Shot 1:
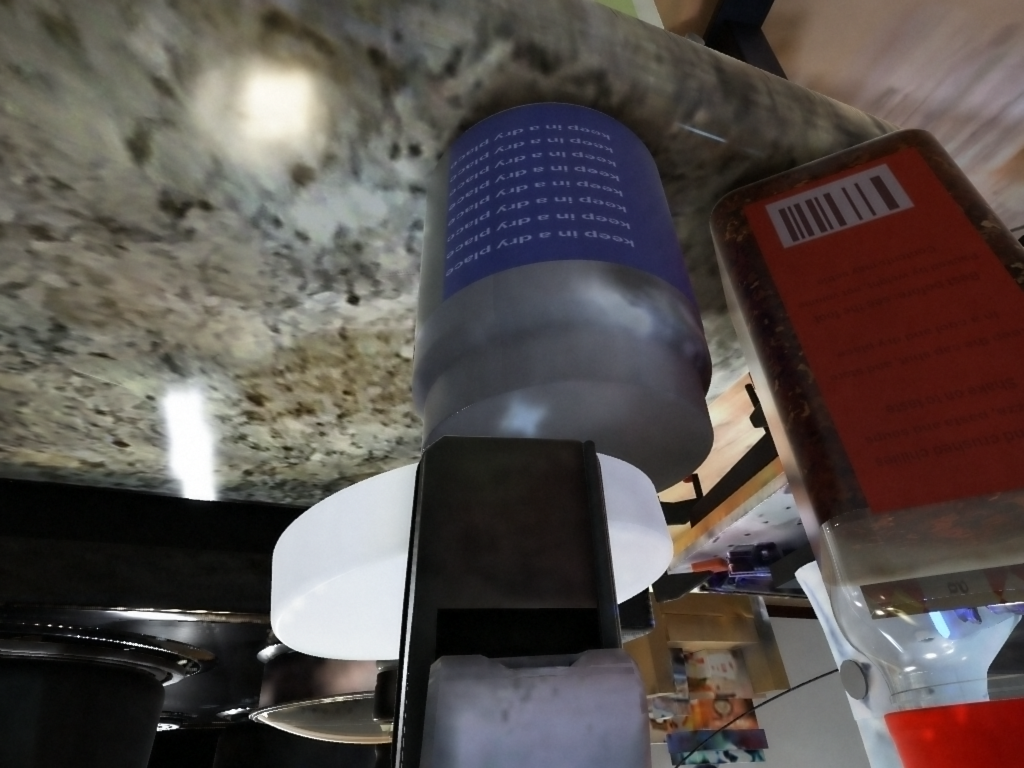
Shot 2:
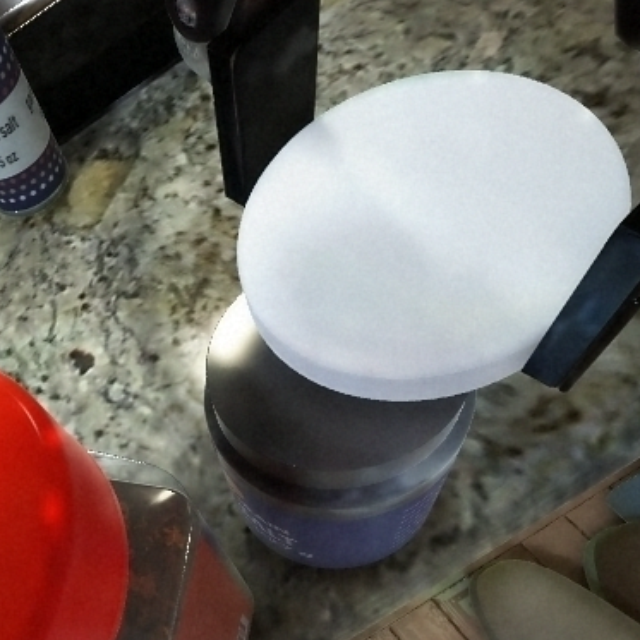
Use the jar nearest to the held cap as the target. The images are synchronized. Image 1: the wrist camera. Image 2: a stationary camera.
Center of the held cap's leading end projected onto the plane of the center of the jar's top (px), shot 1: [474, 452]
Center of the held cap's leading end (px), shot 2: [407, 249]
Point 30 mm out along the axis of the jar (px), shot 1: [582, 617]
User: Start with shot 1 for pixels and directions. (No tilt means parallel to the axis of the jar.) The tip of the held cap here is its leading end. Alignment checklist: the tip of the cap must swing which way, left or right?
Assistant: right
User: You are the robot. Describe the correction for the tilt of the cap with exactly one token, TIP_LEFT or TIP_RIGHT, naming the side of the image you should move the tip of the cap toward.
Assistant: TIP_RIGHT
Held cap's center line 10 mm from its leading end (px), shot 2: [410, 219]
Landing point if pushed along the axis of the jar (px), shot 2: [398, 302]
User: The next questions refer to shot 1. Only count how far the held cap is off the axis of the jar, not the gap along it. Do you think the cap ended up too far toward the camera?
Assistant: Yes
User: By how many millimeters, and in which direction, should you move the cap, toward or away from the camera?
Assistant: 6.1 mm away from the camera
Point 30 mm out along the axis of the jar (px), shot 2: [330, 266]
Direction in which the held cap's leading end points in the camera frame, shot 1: [-0.19, -0.79, 0.58]
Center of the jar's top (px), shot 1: [566, 462]
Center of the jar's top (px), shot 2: [330, 352]
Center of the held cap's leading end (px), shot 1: [474, 541]
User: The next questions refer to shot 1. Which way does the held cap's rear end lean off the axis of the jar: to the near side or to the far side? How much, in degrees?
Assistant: Near side, 2°
